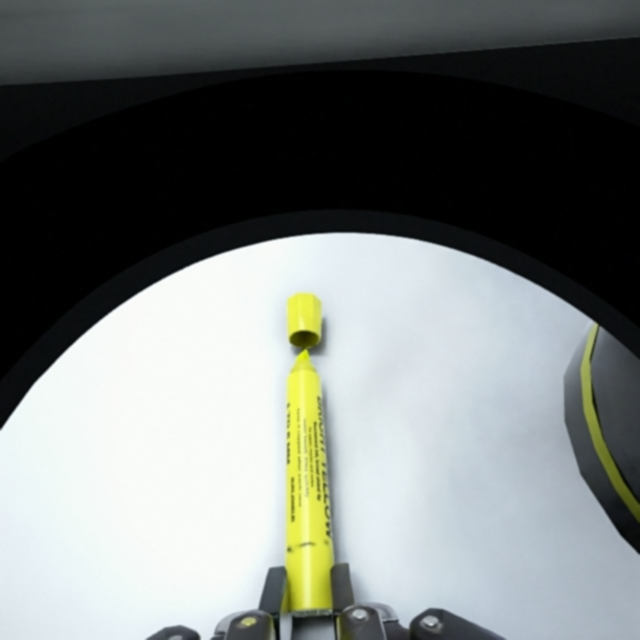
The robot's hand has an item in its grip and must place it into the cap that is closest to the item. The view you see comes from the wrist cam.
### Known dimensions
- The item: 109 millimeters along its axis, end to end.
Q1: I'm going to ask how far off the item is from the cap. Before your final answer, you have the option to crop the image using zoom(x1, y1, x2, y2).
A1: zoom(260, 300, 370, 410)
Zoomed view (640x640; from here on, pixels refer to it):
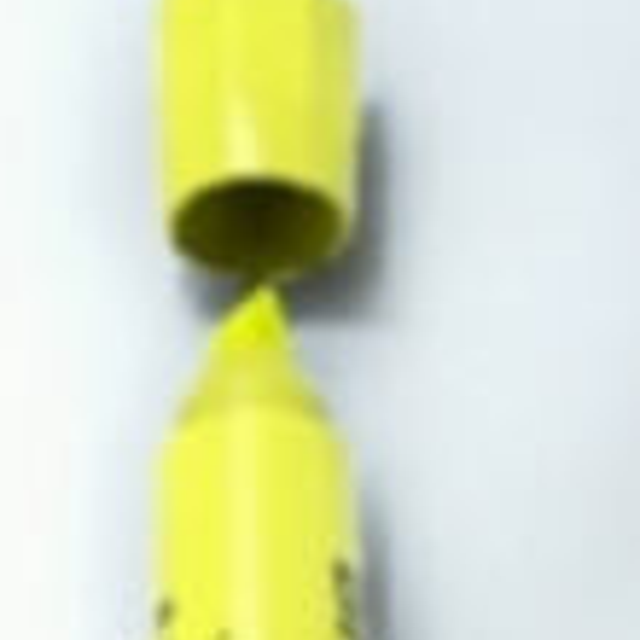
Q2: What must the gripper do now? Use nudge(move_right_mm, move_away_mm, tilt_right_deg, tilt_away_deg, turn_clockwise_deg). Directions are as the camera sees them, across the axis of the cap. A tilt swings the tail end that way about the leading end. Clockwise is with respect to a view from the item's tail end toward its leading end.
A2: nudge(0.5, -0.3, -1, 1, 0)
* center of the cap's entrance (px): (257, 229)
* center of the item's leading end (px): (252, 296)
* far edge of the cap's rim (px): (258, 277)
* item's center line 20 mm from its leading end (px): (259, 503)
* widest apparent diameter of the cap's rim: 169 px
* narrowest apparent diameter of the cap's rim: 98 px
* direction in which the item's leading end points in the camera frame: [-0.05, -0.78, 0.62]
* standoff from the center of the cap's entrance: 7 mm
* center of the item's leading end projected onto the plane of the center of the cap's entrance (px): (251, 230)
